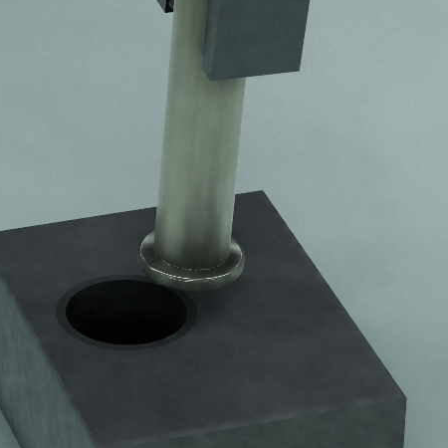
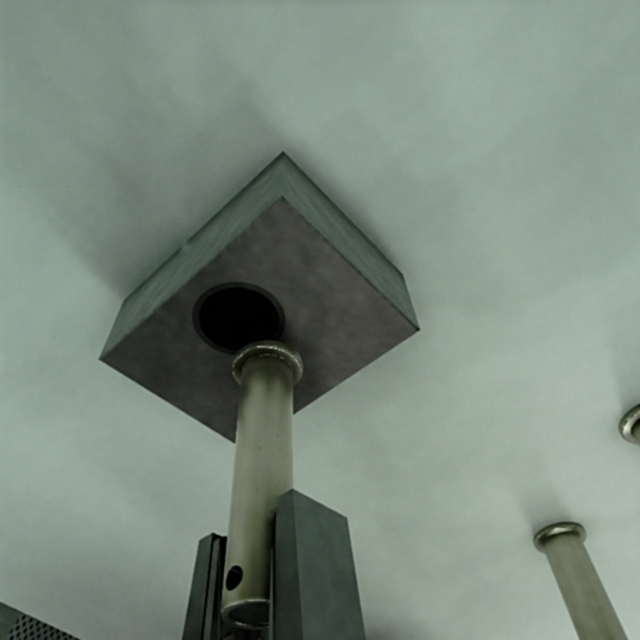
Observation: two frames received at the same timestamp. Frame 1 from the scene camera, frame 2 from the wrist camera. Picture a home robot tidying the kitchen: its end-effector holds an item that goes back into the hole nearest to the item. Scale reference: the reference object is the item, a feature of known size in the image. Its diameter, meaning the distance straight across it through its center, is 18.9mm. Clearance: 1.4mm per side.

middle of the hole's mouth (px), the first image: (126, 311)
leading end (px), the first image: (190, 263)
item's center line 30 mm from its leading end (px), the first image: (203, 117)
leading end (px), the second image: (267, 364)
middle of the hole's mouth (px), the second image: (239, 320)
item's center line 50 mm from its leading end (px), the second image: (260, 544)
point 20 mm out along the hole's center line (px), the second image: (232, 370)
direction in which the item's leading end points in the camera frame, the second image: [-0.05, -0.65, 0.76]
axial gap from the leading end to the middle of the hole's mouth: 8.3 mm
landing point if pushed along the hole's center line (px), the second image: (268, 344)
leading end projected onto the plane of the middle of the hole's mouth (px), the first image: (189, 303)
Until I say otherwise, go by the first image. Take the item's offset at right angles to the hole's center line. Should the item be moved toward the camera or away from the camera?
toward the camera
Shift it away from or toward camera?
Toward
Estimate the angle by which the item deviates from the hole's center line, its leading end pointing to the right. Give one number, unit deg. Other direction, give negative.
-3
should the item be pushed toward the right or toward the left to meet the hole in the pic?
toward the left
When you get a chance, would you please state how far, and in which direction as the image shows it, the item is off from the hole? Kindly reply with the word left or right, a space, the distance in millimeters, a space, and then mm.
right 11.1 mm
